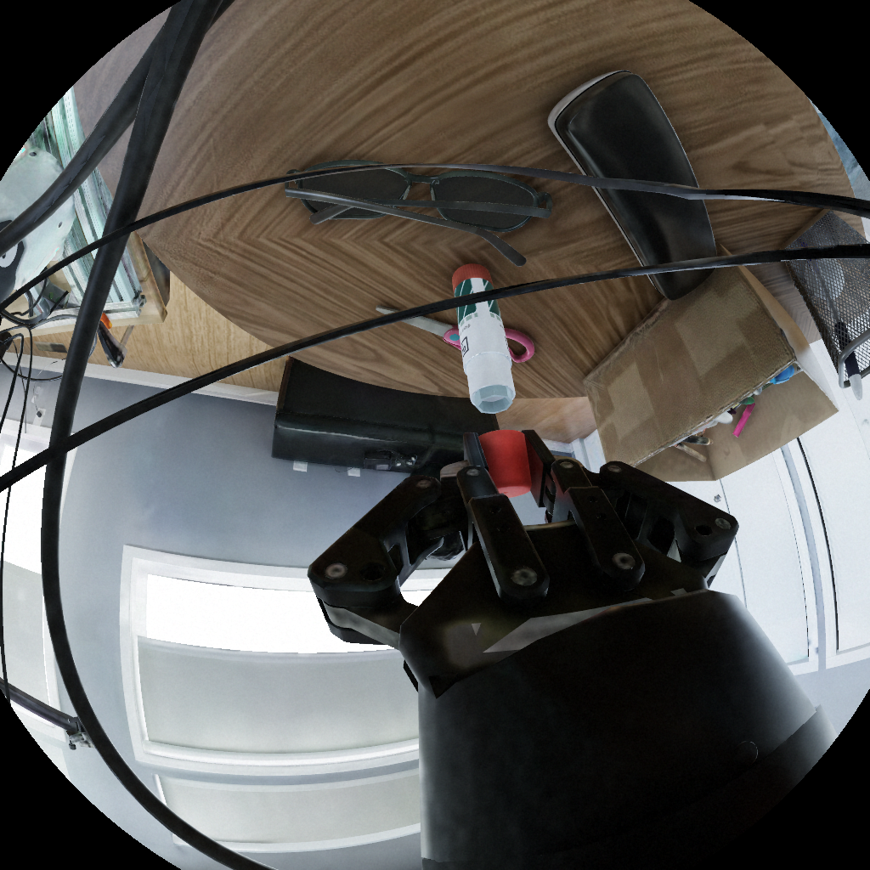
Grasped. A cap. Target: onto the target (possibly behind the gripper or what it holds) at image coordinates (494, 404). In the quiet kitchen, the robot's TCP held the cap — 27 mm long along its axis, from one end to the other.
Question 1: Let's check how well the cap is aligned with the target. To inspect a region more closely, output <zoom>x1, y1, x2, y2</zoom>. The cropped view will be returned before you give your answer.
<zoom>430, 370, 570, 510</zoom>
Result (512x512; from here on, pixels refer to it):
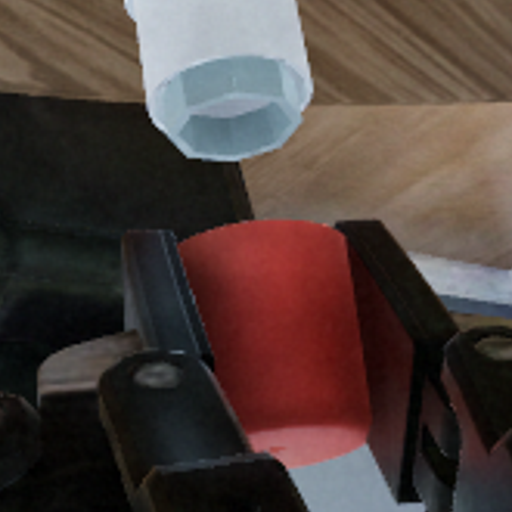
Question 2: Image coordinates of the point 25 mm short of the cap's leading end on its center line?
(276, 439)
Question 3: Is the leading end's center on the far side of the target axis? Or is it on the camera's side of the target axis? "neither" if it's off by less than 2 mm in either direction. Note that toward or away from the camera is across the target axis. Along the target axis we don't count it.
Far side
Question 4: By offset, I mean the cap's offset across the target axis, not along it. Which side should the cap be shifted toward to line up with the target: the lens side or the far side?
the lens side
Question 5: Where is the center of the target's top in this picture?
(234, 128)
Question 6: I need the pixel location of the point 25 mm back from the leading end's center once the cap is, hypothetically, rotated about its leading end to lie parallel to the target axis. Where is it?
(277, 437)
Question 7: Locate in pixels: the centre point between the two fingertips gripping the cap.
(250, 293)
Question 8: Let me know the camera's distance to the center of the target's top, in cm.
17.6 cm
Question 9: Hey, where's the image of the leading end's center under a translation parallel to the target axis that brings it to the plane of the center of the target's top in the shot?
(235, 142)
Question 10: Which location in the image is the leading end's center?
(253, 260)
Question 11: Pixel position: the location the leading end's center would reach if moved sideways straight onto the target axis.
(252, 248)
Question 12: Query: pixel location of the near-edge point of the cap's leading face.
(247, 220)
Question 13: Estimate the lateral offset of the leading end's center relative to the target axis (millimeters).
3.9 mm
